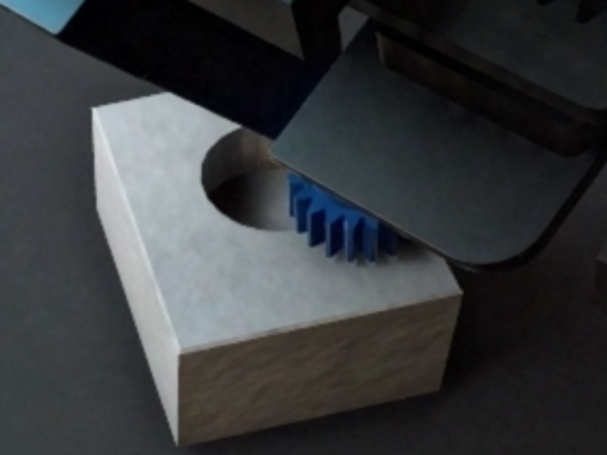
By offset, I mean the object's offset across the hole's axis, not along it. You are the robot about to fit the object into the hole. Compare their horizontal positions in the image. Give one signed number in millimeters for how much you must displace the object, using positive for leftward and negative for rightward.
+14 mm

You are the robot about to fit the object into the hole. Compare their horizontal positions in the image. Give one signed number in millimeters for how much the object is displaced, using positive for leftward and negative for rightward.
-14 mm

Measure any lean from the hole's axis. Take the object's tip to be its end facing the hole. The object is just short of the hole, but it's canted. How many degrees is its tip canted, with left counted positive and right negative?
-4°

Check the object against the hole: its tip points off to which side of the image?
Right

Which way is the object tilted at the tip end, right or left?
Right

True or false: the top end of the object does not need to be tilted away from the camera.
False

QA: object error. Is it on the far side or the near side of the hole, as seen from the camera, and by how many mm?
Near side, 8 mm

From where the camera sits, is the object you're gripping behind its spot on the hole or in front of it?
In front
